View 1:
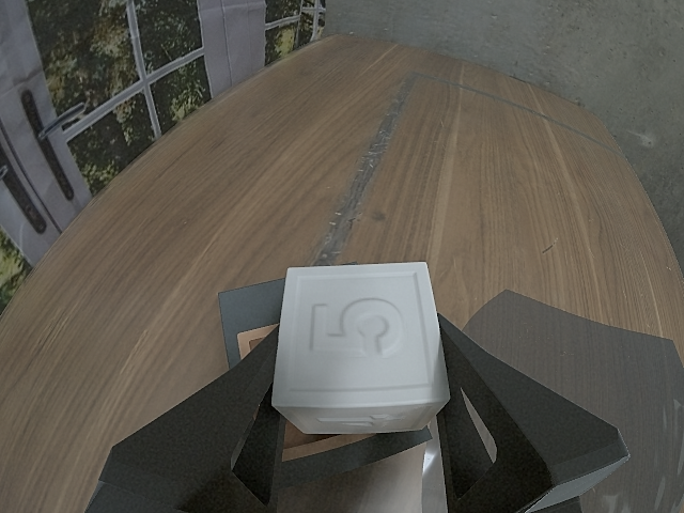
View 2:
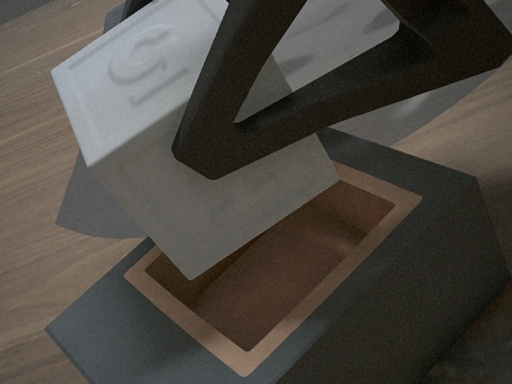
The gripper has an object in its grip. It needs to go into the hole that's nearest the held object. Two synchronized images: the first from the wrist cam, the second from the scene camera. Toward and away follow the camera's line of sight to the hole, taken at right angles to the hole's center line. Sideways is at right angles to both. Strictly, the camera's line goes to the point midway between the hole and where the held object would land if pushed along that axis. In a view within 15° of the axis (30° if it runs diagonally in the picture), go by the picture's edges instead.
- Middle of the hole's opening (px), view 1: (317, 379)
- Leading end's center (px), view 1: (361, 379)
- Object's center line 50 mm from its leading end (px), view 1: (358, 328)
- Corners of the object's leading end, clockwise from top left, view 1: (308, 331), (411, 327), (422, 430), (302, 433)
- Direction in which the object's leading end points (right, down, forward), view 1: [0.07, 0.65, 0.75]
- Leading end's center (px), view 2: (234, 181)
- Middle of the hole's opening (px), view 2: (262, 239)
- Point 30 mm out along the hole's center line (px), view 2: (215, 163)
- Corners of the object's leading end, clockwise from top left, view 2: (142, 182), (271, 95), (342, 181), (190, 283)
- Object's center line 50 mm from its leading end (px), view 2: (149, 62)
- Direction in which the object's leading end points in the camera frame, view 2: [0.42, 0.61, 0.68]
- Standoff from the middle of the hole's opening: 9.0 mm
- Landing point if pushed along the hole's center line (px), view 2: (246, 202)
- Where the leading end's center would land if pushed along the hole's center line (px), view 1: (359, 384)
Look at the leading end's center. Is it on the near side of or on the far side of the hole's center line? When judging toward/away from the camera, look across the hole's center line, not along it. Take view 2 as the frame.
Far side
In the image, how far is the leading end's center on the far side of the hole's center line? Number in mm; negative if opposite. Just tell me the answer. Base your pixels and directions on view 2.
19.7
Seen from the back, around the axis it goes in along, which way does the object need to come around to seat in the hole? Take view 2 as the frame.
Counterclockwise
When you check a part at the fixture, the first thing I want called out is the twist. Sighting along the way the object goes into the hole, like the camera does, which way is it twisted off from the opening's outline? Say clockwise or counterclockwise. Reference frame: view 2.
clockwise
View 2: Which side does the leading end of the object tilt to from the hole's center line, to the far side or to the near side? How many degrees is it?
Far side, 7.8°
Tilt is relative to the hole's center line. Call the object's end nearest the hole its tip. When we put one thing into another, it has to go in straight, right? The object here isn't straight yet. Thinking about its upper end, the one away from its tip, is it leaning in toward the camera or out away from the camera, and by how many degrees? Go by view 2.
In toward the camera, 7.8 degrees.
